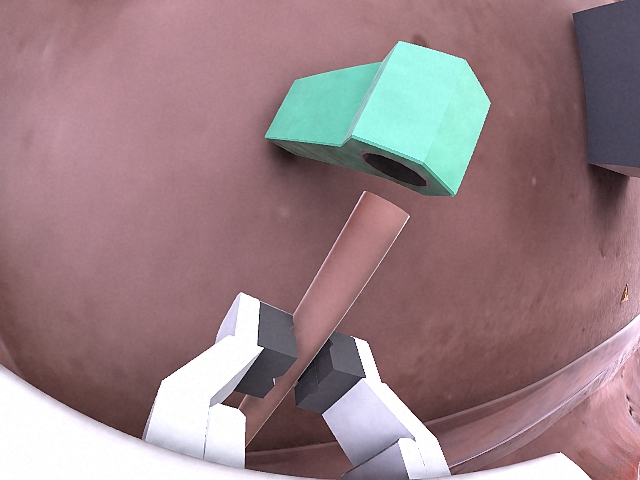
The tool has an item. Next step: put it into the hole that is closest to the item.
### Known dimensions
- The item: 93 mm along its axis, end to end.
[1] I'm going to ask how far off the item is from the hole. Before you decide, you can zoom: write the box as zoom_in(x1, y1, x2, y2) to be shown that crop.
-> zoom_in(250, 150, 570, 470)
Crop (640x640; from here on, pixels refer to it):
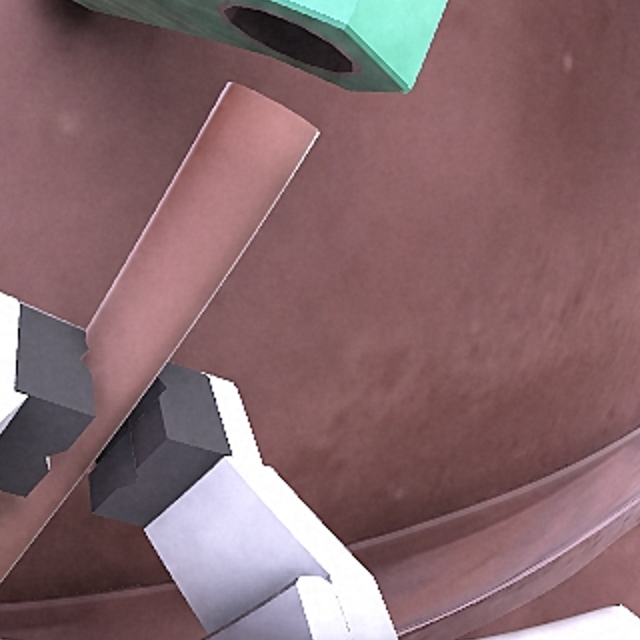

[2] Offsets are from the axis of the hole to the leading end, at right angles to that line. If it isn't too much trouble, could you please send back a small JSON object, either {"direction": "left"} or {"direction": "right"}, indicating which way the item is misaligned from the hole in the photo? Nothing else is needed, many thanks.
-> {"direction": "right"}

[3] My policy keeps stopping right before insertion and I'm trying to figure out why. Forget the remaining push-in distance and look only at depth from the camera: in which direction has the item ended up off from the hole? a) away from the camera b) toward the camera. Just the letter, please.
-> b

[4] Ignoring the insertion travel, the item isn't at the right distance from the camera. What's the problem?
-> It's too close to the camera.

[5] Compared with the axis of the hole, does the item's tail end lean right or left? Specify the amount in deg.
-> left, 3°

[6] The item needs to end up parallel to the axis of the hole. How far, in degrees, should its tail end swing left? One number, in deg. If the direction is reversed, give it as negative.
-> -3

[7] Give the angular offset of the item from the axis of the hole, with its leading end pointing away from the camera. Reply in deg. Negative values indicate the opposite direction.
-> -1

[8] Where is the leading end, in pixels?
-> (273,107)

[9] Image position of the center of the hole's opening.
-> (287,40)

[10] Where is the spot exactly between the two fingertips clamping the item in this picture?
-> (85,363)

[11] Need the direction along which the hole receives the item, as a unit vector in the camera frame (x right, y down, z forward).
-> [0.43, -0.90, -0.09]

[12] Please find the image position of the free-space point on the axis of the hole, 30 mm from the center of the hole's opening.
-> (179,264)

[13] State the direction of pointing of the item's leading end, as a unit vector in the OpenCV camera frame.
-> [0.48, -0.87, -0.11]

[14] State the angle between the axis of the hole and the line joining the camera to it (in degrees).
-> 77°

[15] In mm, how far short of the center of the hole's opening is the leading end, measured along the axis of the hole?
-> 8 mm

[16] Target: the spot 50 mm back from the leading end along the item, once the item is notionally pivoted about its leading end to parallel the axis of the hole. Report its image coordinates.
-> (90,464)

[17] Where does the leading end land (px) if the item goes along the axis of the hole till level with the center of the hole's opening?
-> (304,42)
